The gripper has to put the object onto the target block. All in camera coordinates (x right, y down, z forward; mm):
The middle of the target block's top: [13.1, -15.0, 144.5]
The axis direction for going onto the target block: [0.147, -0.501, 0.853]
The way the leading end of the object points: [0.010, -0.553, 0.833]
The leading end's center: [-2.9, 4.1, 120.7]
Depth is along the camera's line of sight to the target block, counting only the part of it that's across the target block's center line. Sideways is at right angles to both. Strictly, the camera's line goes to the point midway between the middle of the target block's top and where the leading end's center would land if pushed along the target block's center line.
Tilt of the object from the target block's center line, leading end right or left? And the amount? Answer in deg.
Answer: 8° left

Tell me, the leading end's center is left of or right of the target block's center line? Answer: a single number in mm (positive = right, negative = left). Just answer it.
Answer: -10.3

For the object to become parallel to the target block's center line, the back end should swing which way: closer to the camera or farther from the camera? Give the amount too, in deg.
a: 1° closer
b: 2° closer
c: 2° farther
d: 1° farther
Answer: b

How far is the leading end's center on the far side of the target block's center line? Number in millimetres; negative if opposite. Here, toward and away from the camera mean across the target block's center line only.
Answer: 6.5
